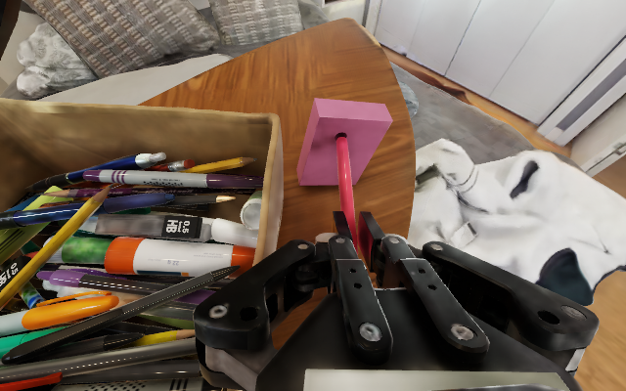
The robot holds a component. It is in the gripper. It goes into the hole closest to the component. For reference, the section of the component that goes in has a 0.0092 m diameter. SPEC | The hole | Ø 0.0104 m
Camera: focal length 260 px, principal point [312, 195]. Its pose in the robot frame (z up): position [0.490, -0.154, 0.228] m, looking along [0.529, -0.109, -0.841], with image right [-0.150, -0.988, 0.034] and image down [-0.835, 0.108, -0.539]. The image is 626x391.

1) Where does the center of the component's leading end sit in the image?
[341, 139]
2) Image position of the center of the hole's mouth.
[340, 136]
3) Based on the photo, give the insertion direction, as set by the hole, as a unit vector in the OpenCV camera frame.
[-0.16, -0.83, 0.53]
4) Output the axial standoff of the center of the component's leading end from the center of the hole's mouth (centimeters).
0.25 cm
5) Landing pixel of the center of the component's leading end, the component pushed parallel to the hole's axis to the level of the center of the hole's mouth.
[340, 136]
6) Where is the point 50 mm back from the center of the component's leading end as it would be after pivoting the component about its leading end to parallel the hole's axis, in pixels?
[356, 189]
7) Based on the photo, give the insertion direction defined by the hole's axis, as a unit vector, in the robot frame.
[1.00, 0.01, 0.00]
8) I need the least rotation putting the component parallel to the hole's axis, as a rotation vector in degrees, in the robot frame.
[0, 1, 9]
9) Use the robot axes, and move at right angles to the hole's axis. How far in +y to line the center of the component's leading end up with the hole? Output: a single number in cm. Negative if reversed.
0.01
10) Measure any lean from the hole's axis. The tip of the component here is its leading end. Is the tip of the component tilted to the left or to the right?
The tip is tilted to the right.
